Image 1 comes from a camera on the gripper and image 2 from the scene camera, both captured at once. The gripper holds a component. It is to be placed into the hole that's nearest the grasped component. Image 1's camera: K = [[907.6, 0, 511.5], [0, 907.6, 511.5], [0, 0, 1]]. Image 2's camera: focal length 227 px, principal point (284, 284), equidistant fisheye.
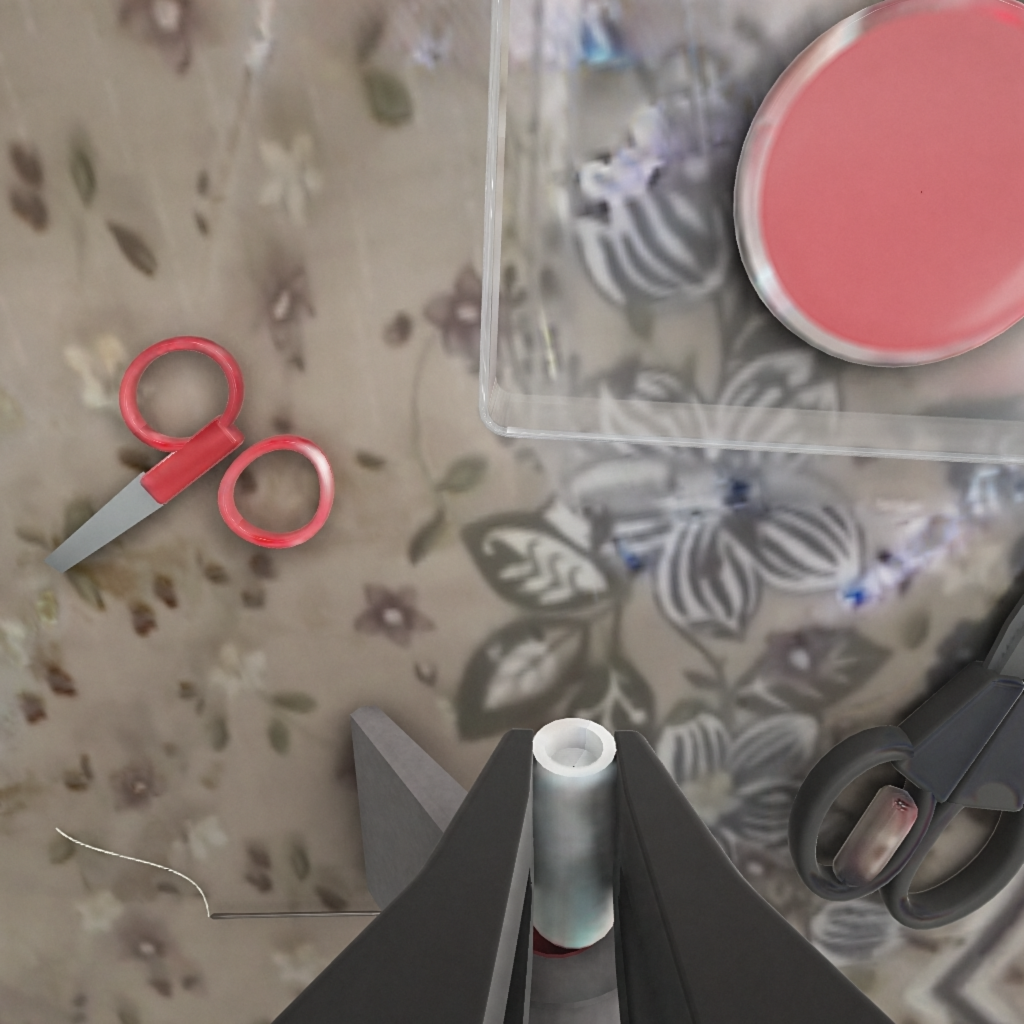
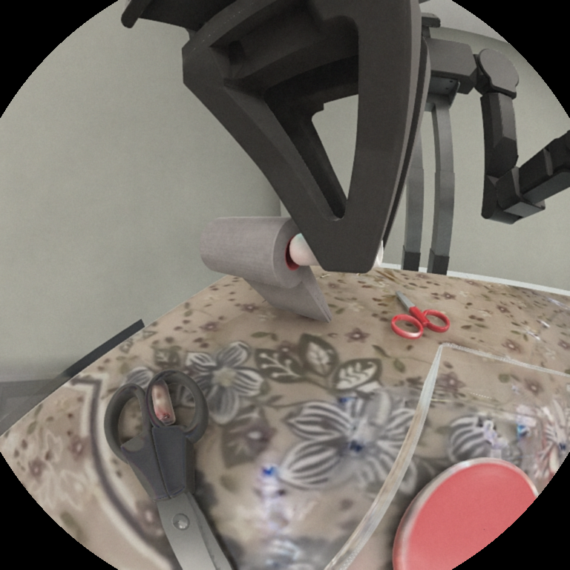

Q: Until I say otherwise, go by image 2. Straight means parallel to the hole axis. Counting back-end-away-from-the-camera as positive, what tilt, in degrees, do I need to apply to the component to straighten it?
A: 2.2 degrees
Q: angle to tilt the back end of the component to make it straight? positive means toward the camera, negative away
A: -2.2°
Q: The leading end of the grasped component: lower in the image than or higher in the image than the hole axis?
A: Higher
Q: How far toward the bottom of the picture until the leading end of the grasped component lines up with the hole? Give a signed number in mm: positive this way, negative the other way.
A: +1
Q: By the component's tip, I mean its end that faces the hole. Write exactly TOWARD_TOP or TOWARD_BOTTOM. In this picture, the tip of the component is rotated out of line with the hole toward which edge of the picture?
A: TOWARD_BOTTOM
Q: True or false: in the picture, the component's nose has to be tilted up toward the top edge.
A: True
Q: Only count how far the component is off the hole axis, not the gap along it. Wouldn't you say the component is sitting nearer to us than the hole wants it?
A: Yes
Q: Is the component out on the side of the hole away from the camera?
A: No
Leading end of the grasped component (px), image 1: (572, 916)
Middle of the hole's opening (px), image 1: (555, 917)
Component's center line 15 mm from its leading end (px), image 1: (573, 831)
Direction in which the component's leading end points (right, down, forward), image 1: [0.02, 0.88, 0.48]
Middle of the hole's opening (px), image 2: (295, 253)
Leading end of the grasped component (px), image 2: (297, 249)
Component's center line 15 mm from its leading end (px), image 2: (337, 249)
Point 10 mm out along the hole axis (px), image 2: (320, 256)
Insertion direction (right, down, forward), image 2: [-0.82, -0.18, 0.55]
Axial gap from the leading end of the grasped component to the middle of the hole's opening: 2 mm
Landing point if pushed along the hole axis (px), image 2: (291, 248)
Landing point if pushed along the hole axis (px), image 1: (571, 930)
